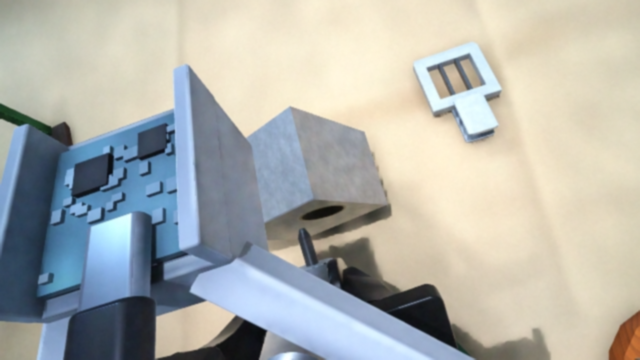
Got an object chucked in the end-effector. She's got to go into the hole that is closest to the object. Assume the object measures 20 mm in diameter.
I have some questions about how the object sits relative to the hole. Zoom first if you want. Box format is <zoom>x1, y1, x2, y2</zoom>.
<zoom>210, 110, 390, 290</zoom>
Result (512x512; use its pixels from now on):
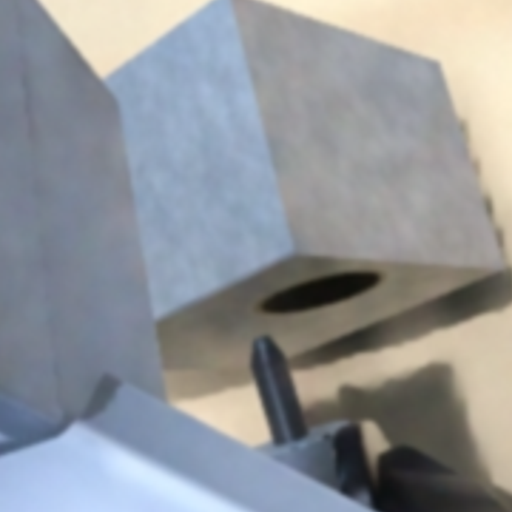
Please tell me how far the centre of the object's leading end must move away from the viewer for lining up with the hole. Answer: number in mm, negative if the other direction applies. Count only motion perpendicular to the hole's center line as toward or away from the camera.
+4.7
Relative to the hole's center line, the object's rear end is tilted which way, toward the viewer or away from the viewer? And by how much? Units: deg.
away, 12°
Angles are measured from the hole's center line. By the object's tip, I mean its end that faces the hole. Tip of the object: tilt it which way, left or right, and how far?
3° to the right
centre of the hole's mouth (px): x=321, y=293
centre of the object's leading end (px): x=260, y=337
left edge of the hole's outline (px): x=261, y=308
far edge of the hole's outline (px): x=322, y=306
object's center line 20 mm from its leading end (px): x=296, y=455
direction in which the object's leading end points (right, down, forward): [-0.30, -0.95, 0.10]
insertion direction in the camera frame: [-0.24, -0.92, 0.31]
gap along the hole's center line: 5.8 mm
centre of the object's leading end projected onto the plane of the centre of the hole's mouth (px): x=252, y=304
